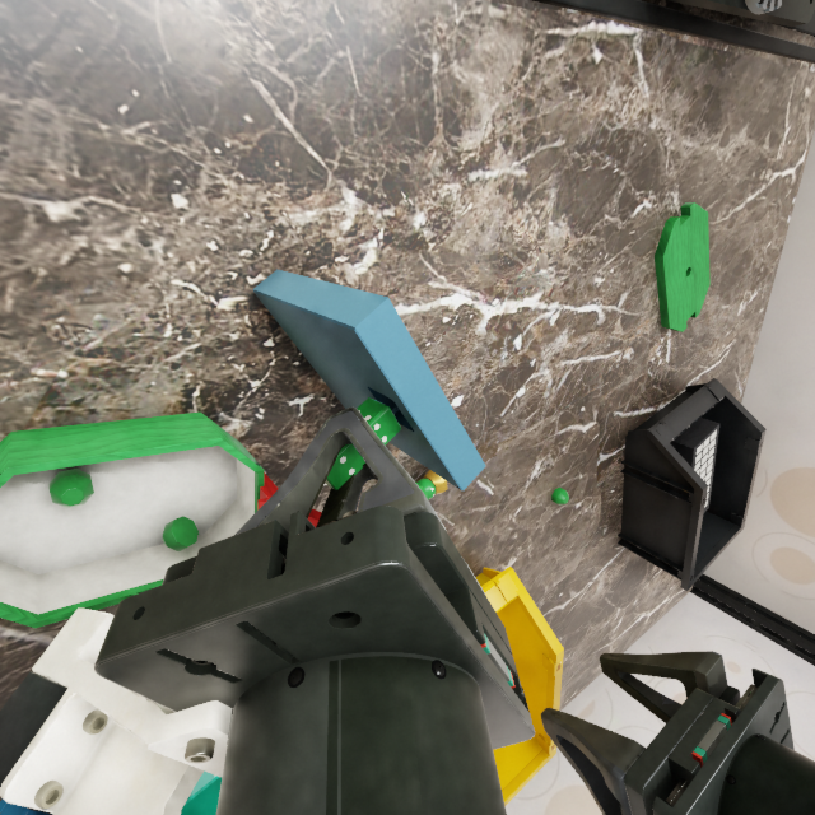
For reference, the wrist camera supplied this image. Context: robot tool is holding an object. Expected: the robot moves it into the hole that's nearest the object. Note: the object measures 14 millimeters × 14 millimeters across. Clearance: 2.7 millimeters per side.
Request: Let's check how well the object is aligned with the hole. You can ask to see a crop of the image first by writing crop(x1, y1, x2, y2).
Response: crop(310, 360, 440, 490)
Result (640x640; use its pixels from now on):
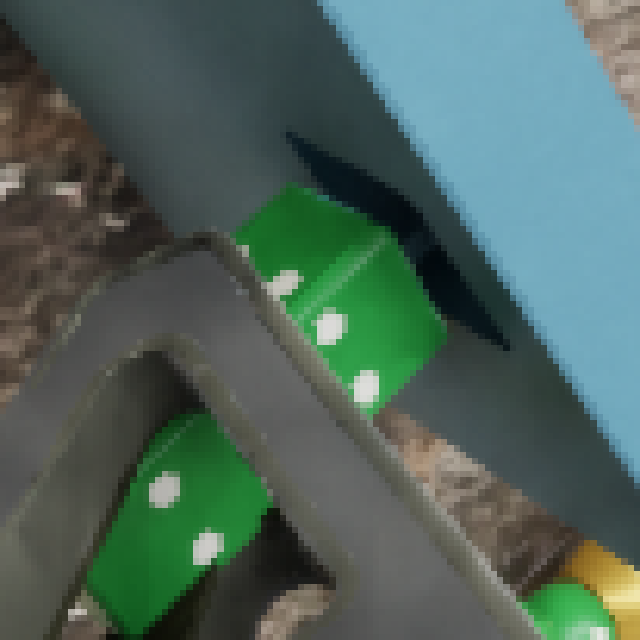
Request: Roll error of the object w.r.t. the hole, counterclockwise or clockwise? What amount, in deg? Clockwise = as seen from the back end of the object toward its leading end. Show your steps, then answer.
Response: Across its leading end, its midline runs from (337, 195) to (406, 314)
Matched to the hole, that would run from (336, 195) to (407, 315)
So it's rolled about 1° clockwise
Final answer: clockwise, 1 deg
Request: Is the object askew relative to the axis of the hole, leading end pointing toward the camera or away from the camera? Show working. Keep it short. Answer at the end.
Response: If it were straight, the object would be seen about 78° from end-on
It's seen about 72° from end-on
Its back end leans 78 - 72 = 6° toward the camera, so its leading end points away from the camera
Final answer: away
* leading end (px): (372, 256)
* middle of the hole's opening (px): (396, 240)
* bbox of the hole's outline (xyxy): [276, 124, 518, 358]
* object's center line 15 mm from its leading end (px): (244, 381)
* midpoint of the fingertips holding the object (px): (214, 361)
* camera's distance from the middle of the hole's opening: 19.0 cm
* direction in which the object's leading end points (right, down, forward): [0.67, -0.66, 0.34]
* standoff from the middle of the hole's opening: 1.6 mm
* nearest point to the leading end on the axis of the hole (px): (382, 254)
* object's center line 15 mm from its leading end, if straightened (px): (243, 385)
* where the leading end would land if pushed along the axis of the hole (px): (386, 242)
